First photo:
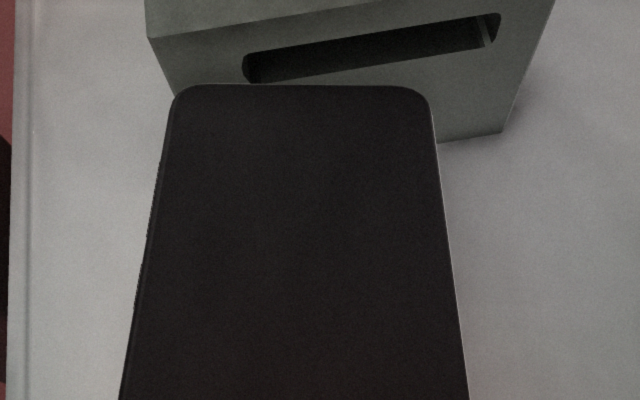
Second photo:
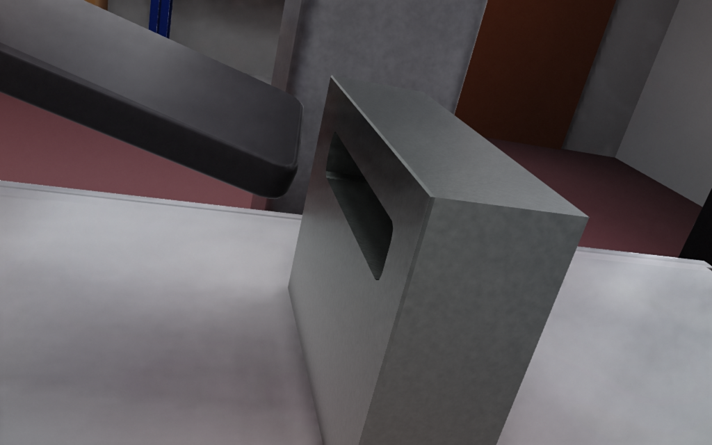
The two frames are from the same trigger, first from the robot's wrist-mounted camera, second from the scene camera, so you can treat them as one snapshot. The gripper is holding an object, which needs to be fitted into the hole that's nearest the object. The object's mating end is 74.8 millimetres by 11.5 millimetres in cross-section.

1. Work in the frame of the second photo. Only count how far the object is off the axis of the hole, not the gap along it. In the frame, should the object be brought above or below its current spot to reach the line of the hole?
Below
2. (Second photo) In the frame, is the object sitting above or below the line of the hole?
Above
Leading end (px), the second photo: [297, 146]
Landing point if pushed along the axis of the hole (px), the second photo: [340, 152]
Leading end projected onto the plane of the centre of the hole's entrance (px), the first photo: [293, 53]
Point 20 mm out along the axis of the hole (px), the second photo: [288, 185]
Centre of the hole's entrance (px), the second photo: [352, 193]
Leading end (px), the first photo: [300, 94]
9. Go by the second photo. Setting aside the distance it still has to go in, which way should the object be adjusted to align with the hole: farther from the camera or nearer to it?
Nearer
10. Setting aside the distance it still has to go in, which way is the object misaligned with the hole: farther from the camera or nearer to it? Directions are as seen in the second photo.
Farther
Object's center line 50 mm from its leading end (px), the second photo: [149, 82]
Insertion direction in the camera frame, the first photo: [-0.16, -0.90, 0.40]
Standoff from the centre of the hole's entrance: 14.8 mm
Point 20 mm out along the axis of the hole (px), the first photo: [383, 105]
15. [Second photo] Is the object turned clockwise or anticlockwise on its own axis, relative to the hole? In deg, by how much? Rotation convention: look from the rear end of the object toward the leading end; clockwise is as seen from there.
Clockwise, 5 deg
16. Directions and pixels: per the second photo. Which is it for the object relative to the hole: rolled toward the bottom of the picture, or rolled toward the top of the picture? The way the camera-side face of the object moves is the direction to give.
Down
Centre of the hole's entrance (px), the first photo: [370, 50]
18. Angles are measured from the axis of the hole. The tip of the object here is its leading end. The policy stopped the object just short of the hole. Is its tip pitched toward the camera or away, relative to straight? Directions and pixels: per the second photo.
Its tip is pitched toward the camera.
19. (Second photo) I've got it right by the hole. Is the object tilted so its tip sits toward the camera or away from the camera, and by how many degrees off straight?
Tip toward the camera, 3°
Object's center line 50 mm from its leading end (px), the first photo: [298, 236]
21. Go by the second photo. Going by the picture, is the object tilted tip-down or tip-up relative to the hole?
tip-down
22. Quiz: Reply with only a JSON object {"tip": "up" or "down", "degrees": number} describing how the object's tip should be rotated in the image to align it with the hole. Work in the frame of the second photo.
{"tip": "up", "degrees": 15}
